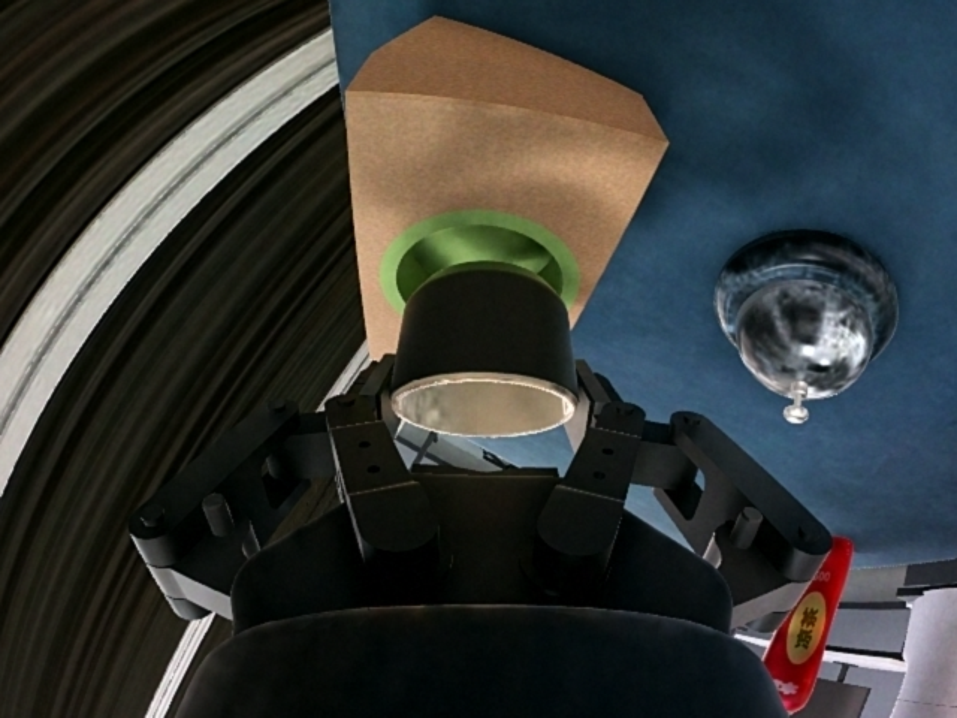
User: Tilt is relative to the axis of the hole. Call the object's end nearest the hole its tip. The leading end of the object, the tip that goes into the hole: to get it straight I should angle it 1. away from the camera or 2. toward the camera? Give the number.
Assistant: 1
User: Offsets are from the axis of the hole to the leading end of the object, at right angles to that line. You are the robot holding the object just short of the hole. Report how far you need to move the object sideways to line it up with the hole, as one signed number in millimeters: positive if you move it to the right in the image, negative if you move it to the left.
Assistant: -2.7 mm
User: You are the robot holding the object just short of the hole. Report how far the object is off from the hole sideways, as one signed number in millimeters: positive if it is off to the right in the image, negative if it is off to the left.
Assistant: +2.7 mm
